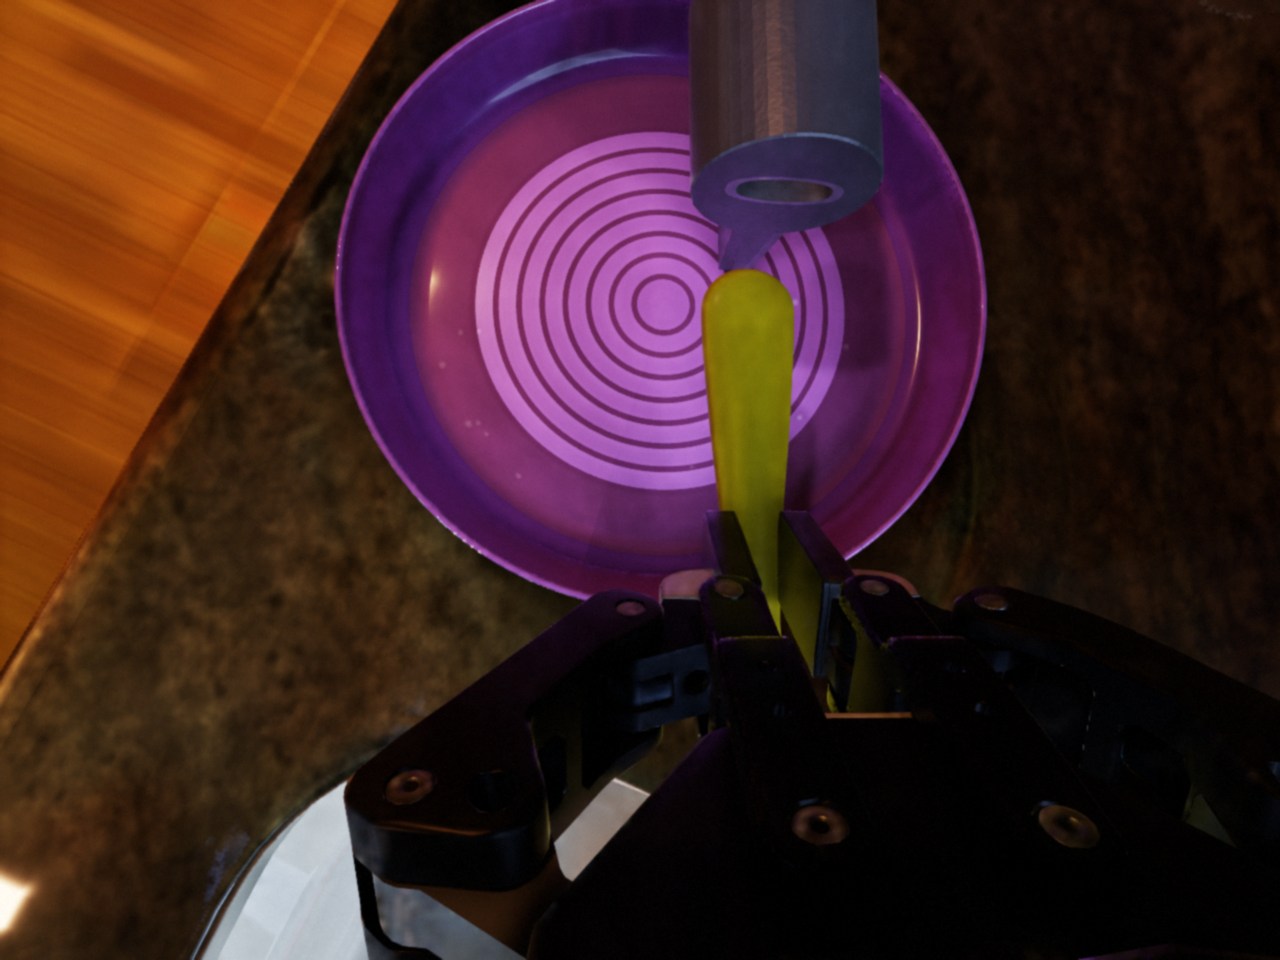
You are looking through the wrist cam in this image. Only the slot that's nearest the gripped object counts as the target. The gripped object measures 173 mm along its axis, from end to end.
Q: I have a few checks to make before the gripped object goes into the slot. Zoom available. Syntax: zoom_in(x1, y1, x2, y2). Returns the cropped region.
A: zoom_in(540, 110, 1020, 590)
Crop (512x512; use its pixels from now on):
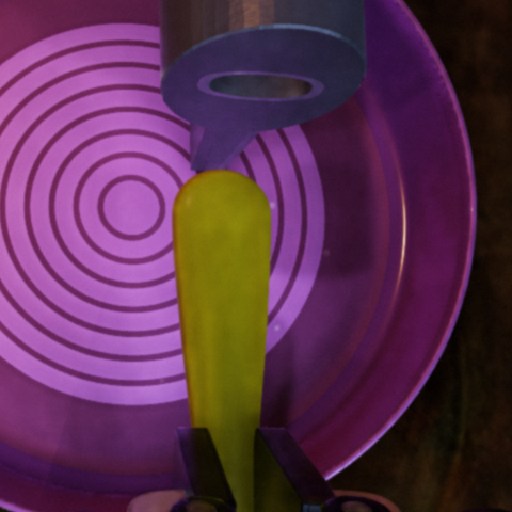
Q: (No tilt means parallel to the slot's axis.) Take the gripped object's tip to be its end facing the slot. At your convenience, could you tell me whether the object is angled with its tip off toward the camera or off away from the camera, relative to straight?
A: Toward
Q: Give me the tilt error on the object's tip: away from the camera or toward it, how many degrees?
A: Toward the camera, 6°
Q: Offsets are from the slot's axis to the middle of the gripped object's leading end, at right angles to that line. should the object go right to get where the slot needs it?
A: yes
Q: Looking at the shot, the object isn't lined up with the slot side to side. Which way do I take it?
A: Right
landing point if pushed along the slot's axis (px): (218, 90)
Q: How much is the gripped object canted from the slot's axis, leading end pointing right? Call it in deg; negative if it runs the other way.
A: 1
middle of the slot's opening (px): (260, 86)
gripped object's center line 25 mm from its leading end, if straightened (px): (222, 275)
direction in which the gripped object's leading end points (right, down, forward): [-0.01, -1.00, 0.02]
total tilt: 6°
